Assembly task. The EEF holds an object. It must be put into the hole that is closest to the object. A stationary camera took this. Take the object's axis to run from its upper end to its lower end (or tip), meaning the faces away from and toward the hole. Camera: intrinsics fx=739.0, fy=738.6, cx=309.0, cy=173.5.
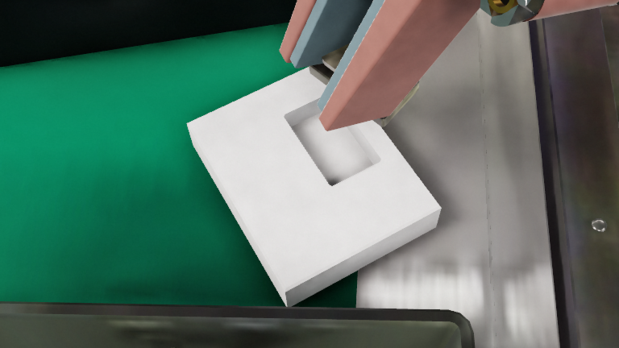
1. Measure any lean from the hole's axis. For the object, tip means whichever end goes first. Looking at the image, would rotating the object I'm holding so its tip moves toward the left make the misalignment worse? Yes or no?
No
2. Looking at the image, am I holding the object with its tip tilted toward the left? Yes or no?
No
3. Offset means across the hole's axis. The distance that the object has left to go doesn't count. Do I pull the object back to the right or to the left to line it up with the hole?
left
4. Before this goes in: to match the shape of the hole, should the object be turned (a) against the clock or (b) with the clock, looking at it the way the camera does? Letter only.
b
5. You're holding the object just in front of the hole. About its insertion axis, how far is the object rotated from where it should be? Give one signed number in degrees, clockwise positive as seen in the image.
-18°
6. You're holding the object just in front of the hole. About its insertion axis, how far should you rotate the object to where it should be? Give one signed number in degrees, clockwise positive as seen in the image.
+18°
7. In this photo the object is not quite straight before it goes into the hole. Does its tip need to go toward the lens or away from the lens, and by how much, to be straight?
Toward the lens, 9°
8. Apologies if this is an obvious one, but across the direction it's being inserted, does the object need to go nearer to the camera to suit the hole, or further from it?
nearer
